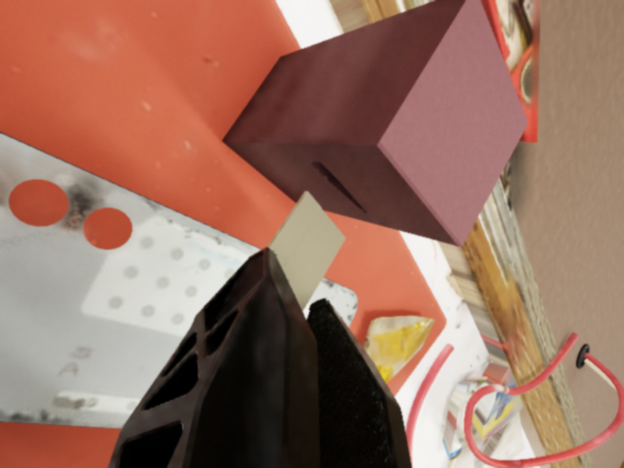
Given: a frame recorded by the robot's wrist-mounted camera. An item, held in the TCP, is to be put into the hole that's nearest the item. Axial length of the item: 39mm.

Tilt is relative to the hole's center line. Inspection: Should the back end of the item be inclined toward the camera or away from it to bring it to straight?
The back end should be inclined 13° away from the camera.
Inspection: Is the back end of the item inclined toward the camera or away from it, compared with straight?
The back end is inclined 13° toward the camera.
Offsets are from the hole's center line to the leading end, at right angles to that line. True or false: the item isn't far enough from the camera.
False
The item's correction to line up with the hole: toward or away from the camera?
Toward
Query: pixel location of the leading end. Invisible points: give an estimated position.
(327, 215)
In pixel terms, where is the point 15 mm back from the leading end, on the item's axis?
(298, 261)
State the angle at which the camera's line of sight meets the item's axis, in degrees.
65°
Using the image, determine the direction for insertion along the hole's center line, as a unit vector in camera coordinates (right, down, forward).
[0.52, -0.84, 0.15]
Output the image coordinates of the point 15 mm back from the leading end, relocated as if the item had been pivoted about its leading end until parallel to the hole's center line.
(297, 263)
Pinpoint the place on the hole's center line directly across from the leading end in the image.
(326, 213)
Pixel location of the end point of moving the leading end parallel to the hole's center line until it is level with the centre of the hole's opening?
(342, 191)
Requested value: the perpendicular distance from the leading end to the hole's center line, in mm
1.7 mm
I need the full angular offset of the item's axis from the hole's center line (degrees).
13°
